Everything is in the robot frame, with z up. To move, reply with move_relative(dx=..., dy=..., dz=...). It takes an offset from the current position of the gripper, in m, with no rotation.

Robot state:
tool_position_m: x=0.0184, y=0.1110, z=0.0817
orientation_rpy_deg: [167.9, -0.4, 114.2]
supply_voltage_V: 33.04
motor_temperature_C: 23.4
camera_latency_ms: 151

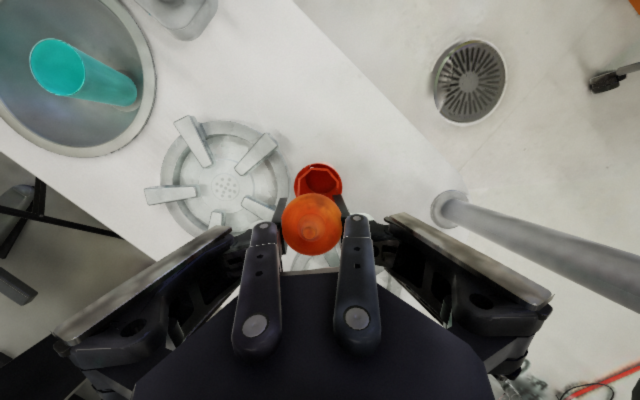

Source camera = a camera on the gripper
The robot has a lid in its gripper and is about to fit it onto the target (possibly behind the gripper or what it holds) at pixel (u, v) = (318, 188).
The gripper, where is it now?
x=0.0184, y=0.1110, z=0.0817
